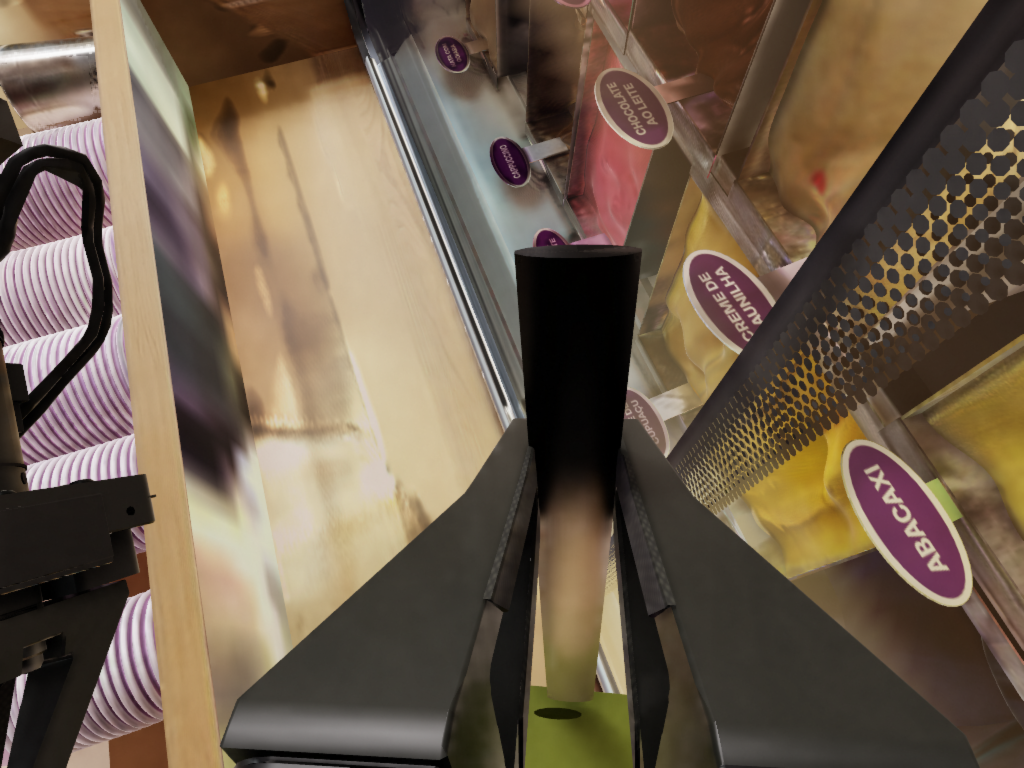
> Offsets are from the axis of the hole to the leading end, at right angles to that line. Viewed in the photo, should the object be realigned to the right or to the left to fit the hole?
Left

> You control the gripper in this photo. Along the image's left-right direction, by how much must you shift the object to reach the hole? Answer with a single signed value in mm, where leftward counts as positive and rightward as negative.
+4.8 mm

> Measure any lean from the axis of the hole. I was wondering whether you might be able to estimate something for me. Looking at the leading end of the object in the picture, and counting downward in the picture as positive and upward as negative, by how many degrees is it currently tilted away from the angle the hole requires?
+6.0°

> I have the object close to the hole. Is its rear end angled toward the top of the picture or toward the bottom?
Top

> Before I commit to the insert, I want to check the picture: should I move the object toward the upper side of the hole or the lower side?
Move it toward the lower side in the picture.

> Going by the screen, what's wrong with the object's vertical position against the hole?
It's high

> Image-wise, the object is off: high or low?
High
